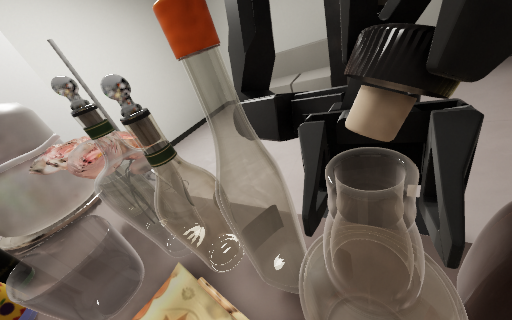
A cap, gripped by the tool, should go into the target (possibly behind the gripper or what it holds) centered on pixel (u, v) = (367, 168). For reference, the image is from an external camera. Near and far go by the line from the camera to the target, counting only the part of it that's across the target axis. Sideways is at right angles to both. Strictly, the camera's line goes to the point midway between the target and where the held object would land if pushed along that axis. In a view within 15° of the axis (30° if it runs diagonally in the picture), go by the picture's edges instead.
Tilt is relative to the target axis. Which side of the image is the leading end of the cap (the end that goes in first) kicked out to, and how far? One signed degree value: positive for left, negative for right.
25°
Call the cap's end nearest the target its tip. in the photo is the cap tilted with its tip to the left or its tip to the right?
left
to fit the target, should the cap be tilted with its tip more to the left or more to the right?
right
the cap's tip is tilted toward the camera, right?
yes
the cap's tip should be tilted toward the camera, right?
no
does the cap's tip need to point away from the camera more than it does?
yes
